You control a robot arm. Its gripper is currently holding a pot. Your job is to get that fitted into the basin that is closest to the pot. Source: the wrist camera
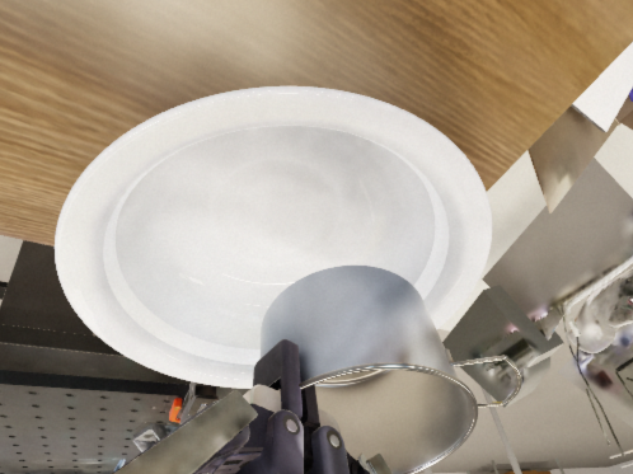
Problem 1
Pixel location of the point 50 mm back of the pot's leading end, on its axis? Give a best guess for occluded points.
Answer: (358, 408)

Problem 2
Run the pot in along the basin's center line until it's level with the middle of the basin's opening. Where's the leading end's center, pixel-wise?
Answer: (338, 312)

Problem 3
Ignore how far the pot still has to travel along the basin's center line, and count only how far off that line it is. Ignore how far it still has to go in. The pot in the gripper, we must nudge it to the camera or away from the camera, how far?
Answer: To the camera, 14.9 mm.

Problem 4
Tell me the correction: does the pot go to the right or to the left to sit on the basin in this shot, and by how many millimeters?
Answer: To the left, 30.0 millimeters

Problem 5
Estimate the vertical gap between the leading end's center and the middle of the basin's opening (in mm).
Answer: 14.4 mm

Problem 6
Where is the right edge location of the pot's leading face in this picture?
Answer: (425, 320)

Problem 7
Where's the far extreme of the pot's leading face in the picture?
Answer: (347, 383)

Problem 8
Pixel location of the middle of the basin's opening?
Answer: (282, 304)

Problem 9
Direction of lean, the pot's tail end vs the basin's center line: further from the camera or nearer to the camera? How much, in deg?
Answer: nearer, 12.8°

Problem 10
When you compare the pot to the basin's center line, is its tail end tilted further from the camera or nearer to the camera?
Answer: nearer

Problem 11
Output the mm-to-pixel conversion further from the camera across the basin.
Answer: 1.2

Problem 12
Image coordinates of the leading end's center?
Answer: (343, 333)

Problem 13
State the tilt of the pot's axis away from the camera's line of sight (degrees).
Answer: 44.9°

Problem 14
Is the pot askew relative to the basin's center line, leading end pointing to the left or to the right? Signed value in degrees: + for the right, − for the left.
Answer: 1.1

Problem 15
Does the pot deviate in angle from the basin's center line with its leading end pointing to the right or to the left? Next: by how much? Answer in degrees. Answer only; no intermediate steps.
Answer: right, 1.1°
